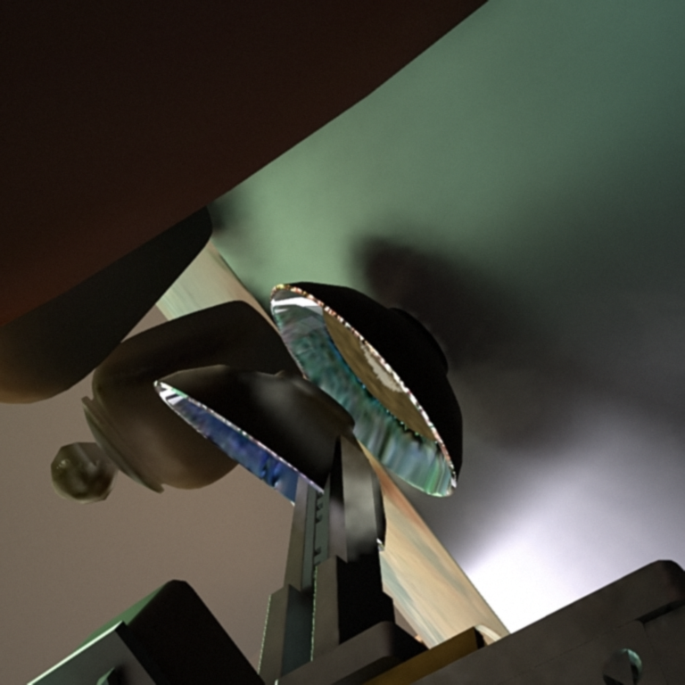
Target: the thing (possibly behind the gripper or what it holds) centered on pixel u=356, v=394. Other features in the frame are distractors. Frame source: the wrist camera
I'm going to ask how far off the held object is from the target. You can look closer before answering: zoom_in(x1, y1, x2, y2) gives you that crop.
zoom_in(130, 170, 550, 590)
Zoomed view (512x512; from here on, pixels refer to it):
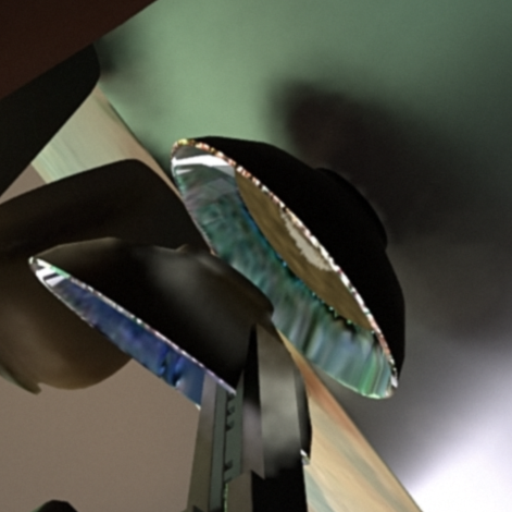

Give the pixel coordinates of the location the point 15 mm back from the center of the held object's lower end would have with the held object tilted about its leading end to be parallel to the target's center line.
x=183, y=316

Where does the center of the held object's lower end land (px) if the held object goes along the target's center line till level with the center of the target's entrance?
x=257, y=253

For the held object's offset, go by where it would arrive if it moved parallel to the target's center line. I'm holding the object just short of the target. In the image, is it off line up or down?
up

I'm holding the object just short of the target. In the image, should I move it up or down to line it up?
down

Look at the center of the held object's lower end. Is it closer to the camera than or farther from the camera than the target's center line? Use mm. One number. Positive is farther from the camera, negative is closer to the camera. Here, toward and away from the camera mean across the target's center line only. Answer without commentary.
0.7

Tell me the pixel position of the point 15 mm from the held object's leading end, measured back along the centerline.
x=193, y=326

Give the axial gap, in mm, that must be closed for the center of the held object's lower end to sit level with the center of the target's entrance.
10.3 mm

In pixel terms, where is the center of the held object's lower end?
x=227, y=278

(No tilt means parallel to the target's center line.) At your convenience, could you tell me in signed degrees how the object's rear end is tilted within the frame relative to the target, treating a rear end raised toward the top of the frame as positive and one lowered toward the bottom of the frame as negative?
-14°

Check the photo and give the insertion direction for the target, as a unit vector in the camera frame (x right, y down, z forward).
[0.74, -0.61, 0.29]

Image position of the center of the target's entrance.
x=275, y=273

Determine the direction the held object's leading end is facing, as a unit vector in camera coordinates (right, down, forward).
[0.56, -0.77, 0.30]

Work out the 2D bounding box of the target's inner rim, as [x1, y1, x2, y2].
[174, 147, 388, 393]

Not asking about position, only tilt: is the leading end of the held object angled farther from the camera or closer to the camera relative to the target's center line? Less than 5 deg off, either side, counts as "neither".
neither

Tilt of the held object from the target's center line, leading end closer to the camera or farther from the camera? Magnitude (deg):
0 deg
